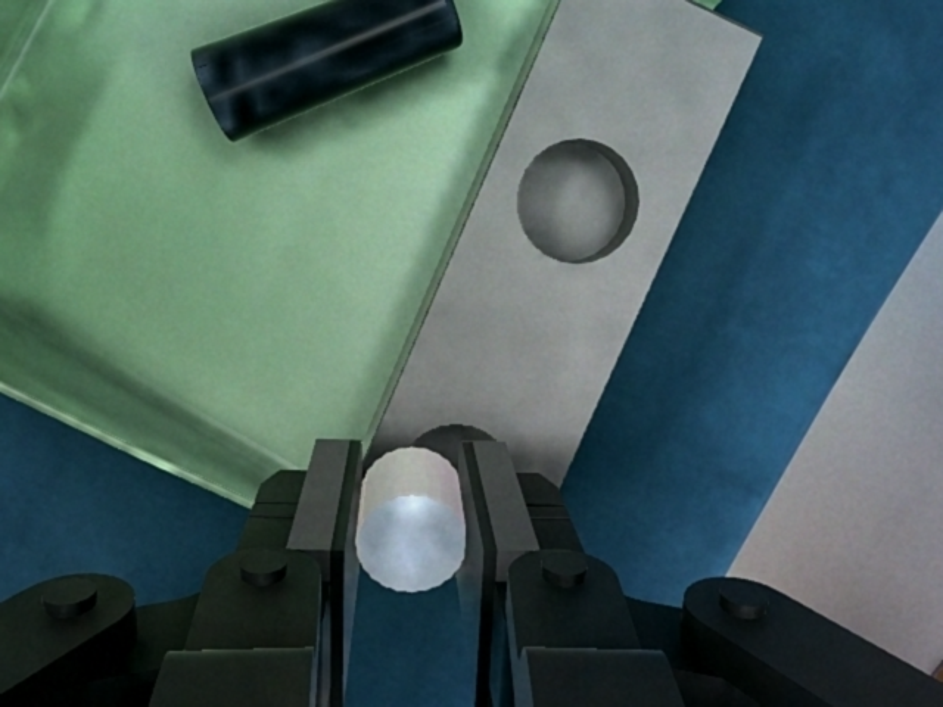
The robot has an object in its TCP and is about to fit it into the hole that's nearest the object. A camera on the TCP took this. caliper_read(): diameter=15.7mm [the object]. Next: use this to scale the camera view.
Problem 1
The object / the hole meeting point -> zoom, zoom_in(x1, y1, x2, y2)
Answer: zoom_in(250, 327, 630, 707)
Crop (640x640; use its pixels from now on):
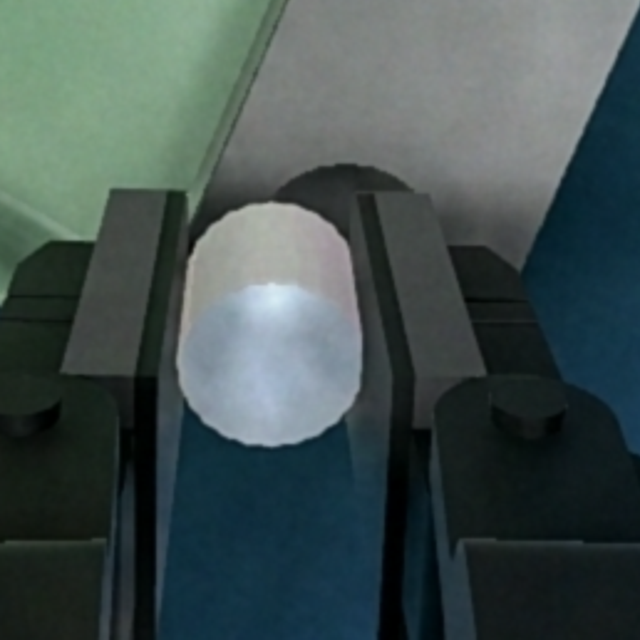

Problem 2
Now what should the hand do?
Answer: Swing the object's tail end 10 degrees nearer to the camera, pivoting on its leading end. Move the object 7 mm to the right. Then push it straight in.

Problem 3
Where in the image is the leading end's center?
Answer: (271, 279)

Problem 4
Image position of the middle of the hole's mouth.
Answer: (344, 262)

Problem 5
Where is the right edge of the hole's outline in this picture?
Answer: (444, 251)

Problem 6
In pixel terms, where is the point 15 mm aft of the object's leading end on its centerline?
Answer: (271, 359)

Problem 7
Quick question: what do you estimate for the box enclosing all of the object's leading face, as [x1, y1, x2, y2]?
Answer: [185, 200, 357, 355]

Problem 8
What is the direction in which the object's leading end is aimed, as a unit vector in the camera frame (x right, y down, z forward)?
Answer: [-0.06, -0.31, 0.95]

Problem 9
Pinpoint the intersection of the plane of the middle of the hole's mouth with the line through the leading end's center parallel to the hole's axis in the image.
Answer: (271, 262)

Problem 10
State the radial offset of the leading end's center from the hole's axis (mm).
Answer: 7 mm
